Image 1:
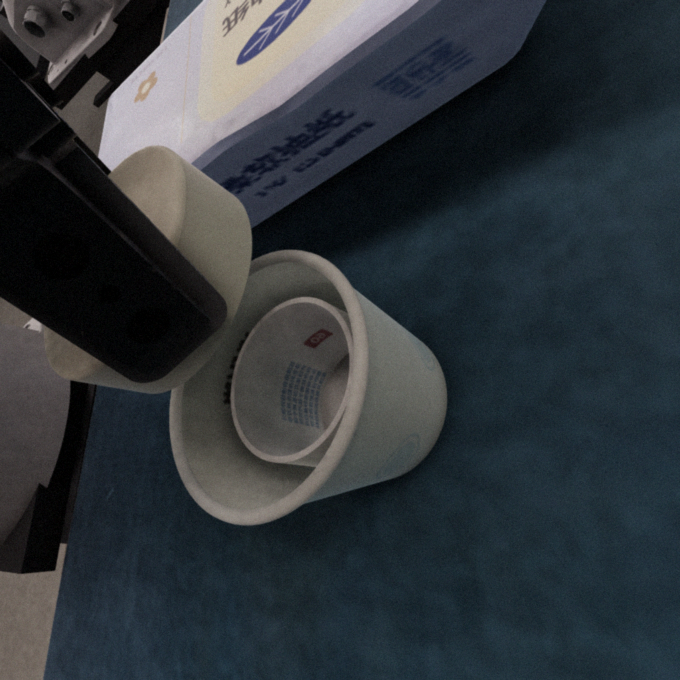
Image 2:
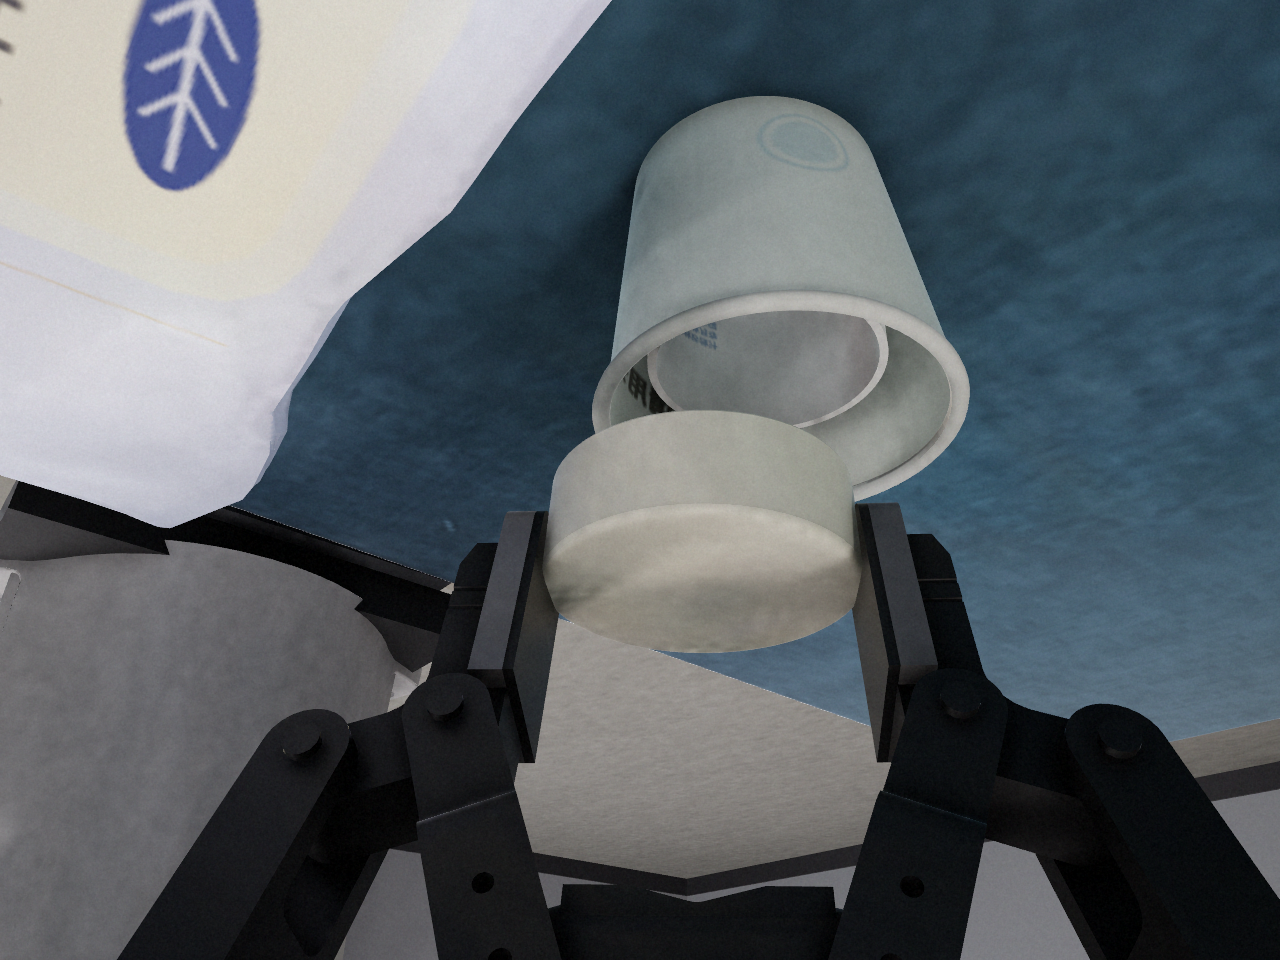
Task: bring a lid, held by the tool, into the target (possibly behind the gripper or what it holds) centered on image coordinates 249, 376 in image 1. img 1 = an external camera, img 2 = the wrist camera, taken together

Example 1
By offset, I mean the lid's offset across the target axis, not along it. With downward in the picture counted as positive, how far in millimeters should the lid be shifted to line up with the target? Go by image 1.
+15.3 mm
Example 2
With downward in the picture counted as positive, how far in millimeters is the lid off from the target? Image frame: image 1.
-15.3 mm
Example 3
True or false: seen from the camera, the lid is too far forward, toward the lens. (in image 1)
False
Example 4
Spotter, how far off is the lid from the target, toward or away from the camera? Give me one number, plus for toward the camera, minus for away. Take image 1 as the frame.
-10.5 mm
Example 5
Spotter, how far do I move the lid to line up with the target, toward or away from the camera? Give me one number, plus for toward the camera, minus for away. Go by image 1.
+10.5 mm
